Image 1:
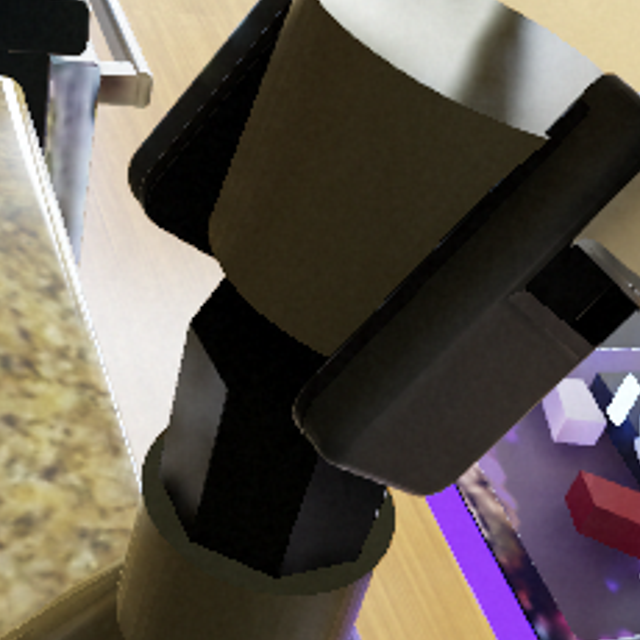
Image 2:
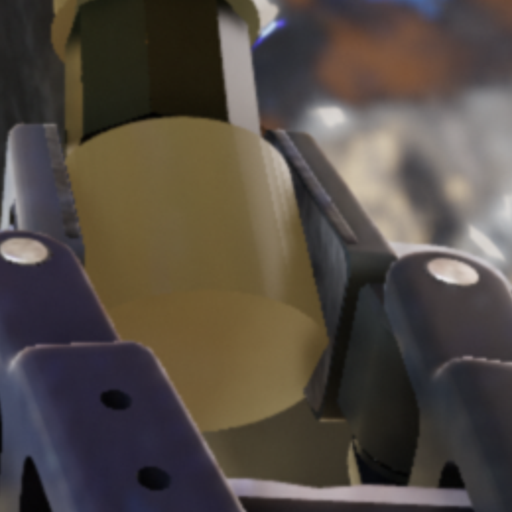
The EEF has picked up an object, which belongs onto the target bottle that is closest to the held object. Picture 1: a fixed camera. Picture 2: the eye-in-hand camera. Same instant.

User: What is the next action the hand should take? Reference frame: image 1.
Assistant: Swing the object's tail end 7 degrees left and 5 degrees towards the camera, pivoting on its leading end. Shift the object 2.0 mm left and 2.8 mm towards the camera. Then push it straight on.
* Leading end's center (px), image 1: (358, 282)
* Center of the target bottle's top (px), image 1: (318, 342)
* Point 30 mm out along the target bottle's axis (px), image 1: (404, 67)
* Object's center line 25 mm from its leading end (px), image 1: (474, 48)
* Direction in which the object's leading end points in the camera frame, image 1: [-0.37, 0.69, 0.63]
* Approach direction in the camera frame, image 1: [-0.23, 0.67, 0.70]
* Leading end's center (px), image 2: (166, 195)
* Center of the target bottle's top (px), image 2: (163, 165)
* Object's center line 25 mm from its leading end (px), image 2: (189, 363)
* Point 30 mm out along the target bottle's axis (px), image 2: (177, 376)
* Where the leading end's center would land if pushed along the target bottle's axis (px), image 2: (163, 152)
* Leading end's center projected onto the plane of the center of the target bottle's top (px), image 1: (341, 333)
